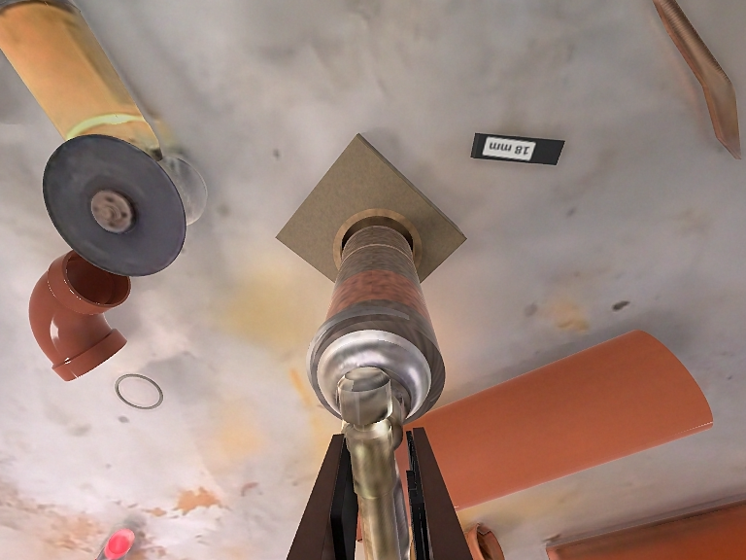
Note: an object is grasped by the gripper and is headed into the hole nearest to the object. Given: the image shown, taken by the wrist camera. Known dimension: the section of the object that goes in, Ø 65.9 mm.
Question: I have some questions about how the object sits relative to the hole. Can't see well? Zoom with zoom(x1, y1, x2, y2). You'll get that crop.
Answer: zoom(160, 140, 550, 530)
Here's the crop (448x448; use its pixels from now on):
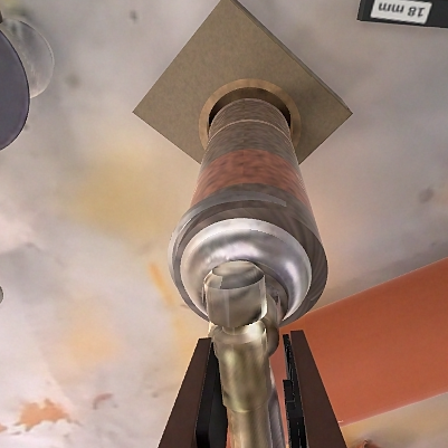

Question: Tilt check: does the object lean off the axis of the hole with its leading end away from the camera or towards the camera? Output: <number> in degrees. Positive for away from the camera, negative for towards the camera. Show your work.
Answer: If it were straight, the object would be seen about 22° from end-on
It's seen about 20° from end-on
Its tail end leans 22 - 20 = 2° towards the camera, so its leading end points away from the camera
=> 2

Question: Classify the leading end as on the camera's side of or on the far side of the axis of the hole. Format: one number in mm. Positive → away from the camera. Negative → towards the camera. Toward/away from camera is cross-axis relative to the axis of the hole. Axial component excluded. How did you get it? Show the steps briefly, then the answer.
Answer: Leading end at x=249, y=137, hole at x=249, y=129
Gap along the axis ≈ 2.5 mm
Pushed straight in, it lands at x=249, y=136
Its miss has a component of 7.0 px away from the camera
Scale that way ≈ 1.14 px/mm
Offset = 7.0 / 1.14 = 6.1 mm
=> 6.1

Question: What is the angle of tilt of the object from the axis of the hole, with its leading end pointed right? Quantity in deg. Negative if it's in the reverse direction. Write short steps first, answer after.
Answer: Leading end at x=249, y=137
50 mm back along its center line: x=249, y=161
If it were straight, that would be at x=249, y=164
The difference has a component of 0.2 px right
At about 1.43 px/mm, that's 0.2 / 1.43 = 0.1 mm
Its tail end leans asin(0.1 / 50) = 0° that way
=> 0
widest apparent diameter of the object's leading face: 81 px
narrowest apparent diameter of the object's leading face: 76 px
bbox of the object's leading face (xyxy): [208, 98, 289, 174]
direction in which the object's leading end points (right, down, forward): [0.01, -0.39, 0.92]
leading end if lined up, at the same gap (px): x=249, y=130
